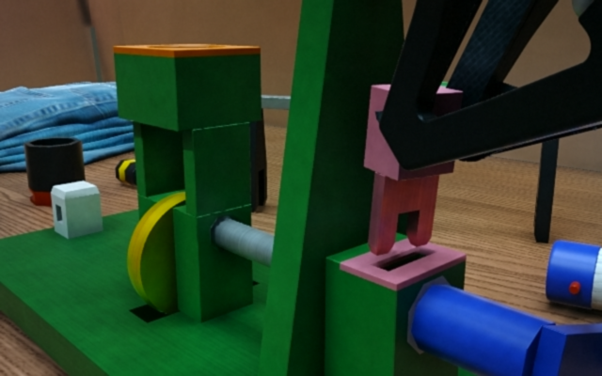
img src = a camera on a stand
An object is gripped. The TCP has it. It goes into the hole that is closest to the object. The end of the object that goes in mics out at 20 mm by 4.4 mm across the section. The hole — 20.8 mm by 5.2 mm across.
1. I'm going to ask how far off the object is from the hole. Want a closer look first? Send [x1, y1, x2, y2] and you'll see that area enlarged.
[320, 140, 490, 310]
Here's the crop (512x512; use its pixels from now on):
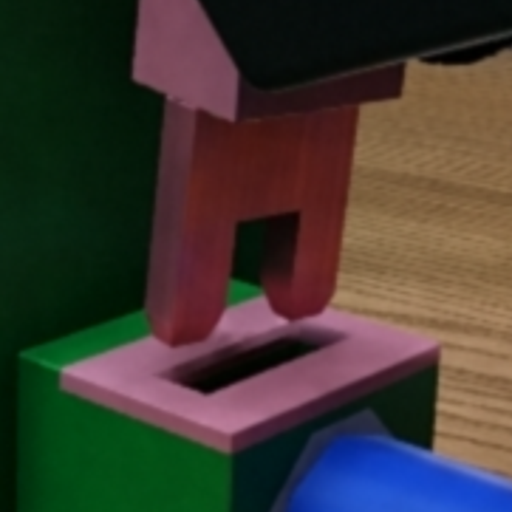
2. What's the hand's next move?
Swing the object's tail end 3.9° left and 2.6° farther from the camera, pivoting on its bottom. Twist it 10.1° counterclockwise, as seen from its tail end. Move the object 1.6 mm right and 1.5 mm farther from the camera. Then slide it straight in.
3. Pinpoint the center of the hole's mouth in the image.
[255, 354]
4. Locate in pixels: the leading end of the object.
[239, 327]
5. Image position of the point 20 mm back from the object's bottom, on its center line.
[262, 122]
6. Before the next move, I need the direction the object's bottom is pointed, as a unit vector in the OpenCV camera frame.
[-0.06, 0.95, 0.31]
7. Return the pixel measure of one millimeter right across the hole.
10.8
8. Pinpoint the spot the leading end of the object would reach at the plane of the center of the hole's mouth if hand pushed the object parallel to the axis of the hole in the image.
[237, 359]
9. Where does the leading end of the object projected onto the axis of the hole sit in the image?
[257, 322]
